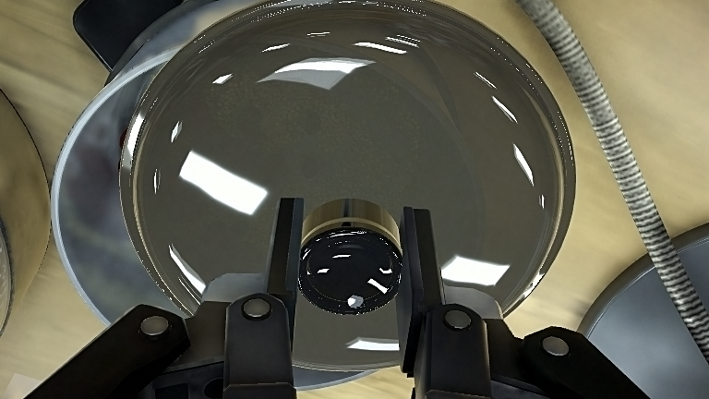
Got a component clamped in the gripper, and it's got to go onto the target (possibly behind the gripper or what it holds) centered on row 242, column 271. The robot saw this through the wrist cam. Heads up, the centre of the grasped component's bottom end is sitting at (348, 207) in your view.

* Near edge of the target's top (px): (274, 33)
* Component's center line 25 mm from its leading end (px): (349, 265)
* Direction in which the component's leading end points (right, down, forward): [-0.01, -0.55, 0.83]
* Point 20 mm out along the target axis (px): (266, 287)
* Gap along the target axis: 4.6 mm
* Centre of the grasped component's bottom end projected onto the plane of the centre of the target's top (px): (348, 198)
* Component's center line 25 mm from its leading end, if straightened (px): (350, 264)
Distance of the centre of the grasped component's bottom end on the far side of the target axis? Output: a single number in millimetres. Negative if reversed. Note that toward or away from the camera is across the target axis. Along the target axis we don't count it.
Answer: -16.3
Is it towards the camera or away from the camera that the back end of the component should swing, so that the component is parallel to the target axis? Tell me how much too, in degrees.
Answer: Towards, 1 degree
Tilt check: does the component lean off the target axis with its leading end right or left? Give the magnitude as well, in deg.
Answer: Right, 1 degree
